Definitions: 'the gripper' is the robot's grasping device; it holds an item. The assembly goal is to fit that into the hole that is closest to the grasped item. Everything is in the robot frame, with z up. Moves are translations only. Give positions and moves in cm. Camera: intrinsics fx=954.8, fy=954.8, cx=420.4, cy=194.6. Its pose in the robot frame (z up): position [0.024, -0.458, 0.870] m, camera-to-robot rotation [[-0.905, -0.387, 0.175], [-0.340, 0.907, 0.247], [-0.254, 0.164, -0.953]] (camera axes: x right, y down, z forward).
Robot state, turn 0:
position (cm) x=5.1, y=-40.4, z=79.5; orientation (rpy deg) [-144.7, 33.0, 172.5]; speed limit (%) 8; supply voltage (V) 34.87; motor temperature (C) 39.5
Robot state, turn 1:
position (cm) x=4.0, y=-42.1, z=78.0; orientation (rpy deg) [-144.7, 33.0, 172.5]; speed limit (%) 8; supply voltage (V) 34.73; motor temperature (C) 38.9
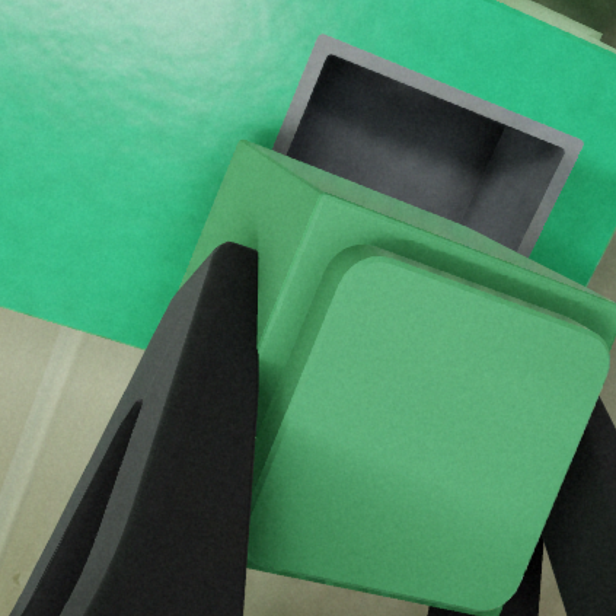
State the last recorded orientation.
[-144.7, 33.0, 172.5]

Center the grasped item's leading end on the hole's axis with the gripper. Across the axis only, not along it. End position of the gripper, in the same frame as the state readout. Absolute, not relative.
x=3.3, y=-43.3, z=77.7
